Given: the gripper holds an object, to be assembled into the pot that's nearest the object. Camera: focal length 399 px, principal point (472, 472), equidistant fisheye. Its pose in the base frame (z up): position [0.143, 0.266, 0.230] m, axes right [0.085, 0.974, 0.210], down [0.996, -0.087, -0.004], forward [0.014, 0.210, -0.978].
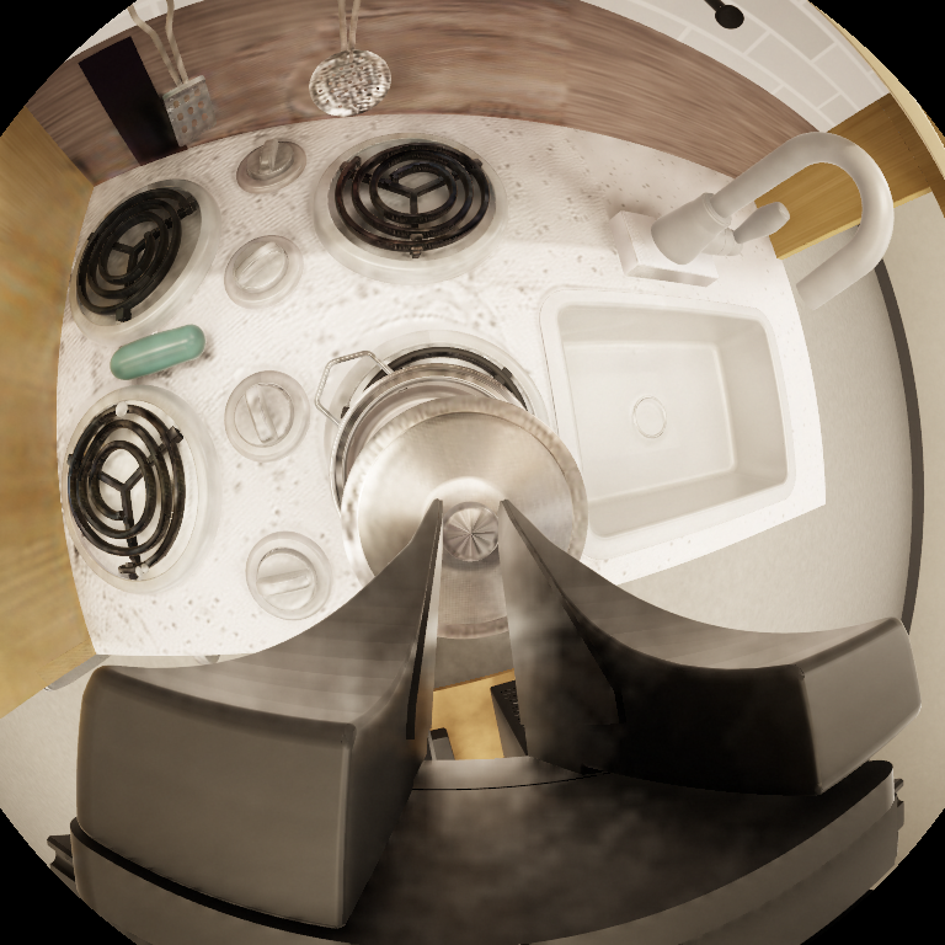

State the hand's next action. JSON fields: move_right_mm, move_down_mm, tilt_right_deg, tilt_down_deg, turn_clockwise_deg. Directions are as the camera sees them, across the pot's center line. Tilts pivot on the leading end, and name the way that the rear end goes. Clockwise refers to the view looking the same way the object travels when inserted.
{"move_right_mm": -5.0, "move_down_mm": -19.2, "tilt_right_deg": 7, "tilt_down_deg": -4, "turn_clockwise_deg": 0}
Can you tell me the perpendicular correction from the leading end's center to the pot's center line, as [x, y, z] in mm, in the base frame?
[-19.6, -3.3, 0.0]
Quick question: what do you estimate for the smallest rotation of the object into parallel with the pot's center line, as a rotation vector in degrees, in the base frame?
[-8, -3, 0]
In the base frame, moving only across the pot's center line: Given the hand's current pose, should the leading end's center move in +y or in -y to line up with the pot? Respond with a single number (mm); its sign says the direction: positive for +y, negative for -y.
-3.3
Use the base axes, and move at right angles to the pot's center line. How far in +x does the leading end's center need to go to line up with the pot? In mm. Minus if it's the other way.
-19.6
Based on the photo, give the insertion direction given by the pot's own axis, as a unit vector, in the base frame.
[0.00, 0.00, -1.00]
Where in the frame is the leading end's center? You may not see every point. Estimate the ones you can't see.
(467, 523)
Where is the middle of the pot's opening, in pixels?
(441, 472)
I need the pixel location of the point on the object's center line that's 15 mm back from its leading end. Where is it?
(470, 531)
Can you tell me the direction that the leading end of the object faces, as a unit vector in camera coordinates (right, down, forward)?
[-0.08, -0.06, 0.99]
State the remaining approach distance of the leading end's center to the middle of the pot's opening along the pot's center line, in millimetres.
Can't tell exactly from nearly end-on: roughly 22 to 42 mm. A look from the side would settle it.
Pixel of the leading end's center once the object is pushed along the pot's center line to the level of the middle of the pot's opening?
(452, 514)
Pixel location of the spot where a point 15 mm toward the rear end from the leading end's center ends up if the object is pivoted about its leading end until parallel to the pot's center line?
(475, 529)
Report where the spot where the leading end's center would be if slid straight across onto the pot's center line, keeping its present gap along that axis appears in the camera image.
(453, 471)
